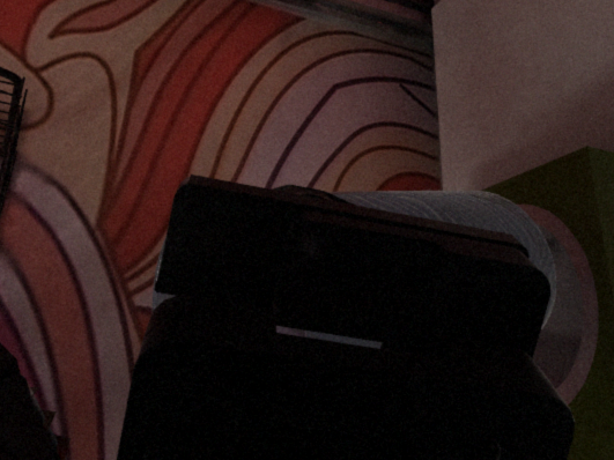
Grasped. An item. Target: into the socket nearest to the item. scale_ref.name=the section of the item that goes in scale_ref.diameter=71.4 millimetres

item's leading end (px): (483,267)
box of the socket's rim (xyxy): [464, 220, 583, 400]
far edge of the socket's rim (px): (464,296)
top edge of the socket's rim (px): (519,219)
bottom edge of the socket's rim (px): (512,398)
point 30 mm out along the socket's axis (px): (458,298)
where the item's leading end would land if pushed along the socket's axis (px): (508,270)
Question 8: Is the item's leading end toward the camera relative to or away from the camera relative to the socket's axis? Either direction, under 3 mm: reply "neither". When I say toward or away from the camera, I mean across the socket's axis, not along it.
away
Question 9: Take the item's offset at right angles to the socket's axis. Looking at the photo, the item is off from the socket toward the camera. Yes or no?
No
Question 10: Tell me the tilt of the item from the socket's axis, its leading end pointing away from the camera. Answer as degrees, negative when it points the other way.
20
